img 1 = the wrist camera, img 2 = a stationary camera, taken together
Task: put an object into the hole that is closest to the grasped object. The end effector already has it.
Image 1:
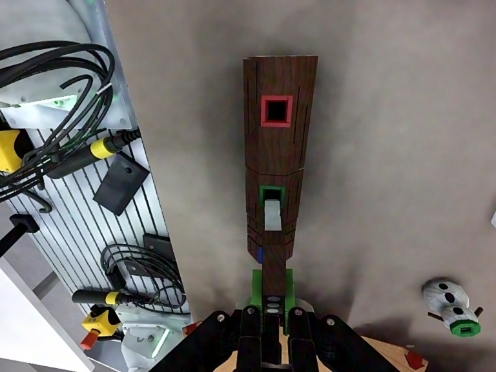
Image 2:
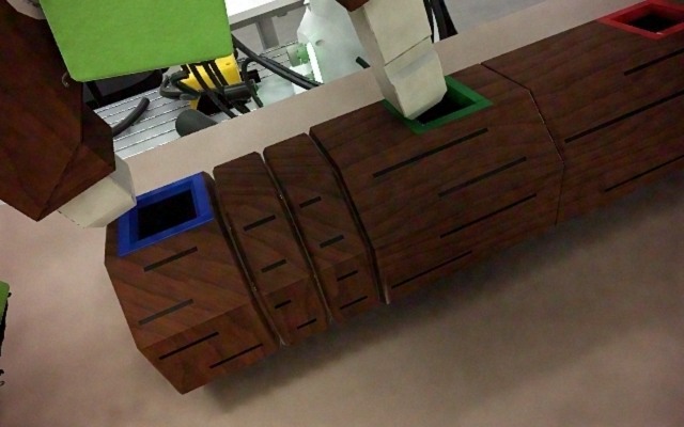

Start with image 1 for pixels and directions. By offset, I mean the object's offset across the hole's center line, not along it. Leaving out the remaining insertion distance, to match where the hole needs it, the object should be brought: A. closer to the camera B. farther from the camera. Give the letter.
A
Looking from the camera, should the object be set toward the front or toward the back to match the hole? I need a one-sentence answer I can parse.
It should be set toward the front.
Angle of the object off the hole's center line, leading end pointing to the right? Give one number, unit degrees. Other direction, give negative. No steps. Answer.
-6
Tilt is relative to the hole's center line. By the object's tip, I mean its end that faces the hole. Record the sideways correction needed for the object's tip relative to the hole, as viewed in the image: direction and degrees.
Right, 6°
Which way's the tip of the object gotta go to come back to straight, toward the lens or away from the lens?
Away
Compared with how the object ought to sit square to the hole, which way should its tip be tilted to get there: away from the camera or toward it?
Away from the camera
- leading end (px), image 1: (271, 202)
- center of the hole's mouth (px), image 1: (271, 196)
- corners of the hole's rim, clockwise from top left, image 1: (263, 189), (280, 190), (279, 204), (263, 203)
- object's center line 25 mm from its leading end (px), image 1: (272, 227)
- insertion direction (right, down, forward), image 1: [0.15, -0.50, 0.85]
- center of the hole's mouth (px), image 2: (433, 102)
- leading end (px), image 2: (417, 103)
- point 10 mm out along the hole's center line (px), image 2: (430, 65)
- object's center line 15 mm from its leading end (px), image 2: (400, 54)
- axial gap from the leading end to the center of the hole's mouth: 0.2 cm
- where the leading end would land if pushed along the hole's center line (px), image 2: (418, 108)
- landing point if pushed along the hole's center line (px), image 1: (271, 201)
